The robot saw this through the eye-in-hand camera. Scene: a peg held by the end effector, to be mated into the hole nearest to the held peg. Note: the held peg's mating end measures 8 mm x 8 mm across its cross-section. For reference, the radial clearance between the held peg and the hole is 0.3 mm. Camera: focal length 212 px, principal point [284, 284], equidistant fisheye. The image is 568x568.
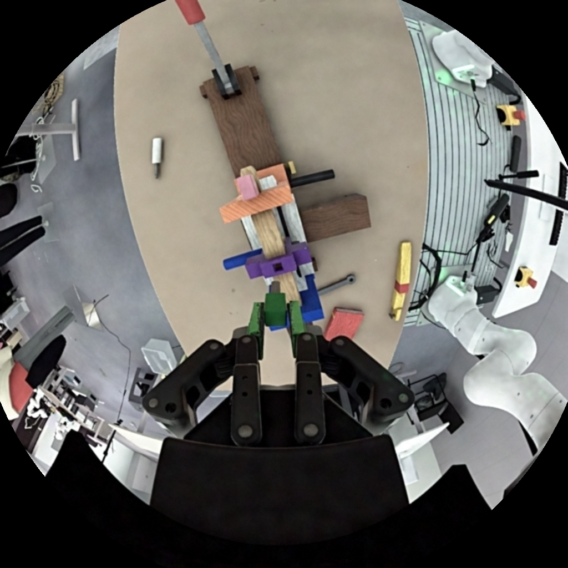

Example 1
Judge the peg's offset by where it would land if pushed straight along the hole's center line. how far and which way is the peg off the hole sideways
2 mm left
